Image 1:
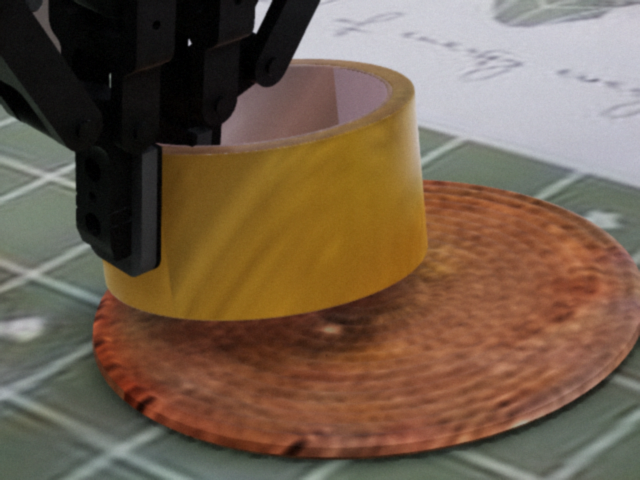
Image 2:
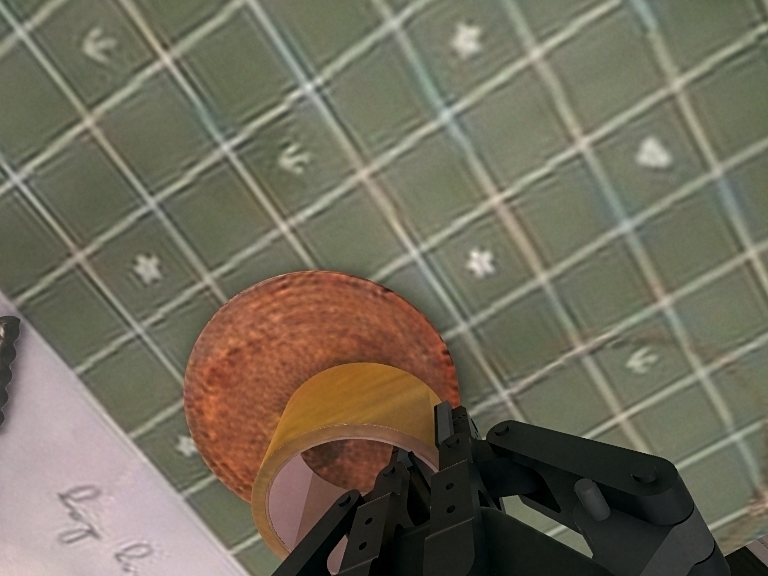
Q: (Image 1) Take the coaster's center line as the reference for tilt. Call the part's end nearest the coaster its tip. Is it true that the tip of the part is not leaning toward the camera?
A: No

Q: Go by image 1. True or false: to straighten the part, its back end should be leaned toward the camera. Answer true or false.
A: true

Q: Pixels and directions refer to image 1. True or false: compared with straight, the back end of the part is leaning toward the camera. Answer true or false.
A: false

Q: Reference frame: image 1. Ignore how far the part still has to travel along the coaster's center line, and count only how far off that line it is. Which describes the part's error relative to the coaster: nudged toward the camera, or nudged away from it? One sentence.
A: It's nudged away from the camera.

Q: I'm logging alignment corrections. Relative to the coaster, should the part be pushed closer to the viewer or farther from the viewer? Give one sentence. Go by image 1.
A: It should be pushed closer to the viewer.

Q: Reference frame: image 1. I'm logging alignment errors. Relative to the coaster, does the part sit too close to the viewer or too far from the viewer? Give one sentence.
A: It sits too far from the viewer.

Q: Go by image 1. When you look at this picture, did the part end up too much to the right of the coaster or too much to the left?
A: left

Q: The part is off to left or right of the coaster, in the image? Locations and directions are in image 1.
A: Left

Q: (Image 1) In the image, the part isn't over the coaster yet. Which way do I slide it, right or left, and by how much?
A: Right, 27.0 mm
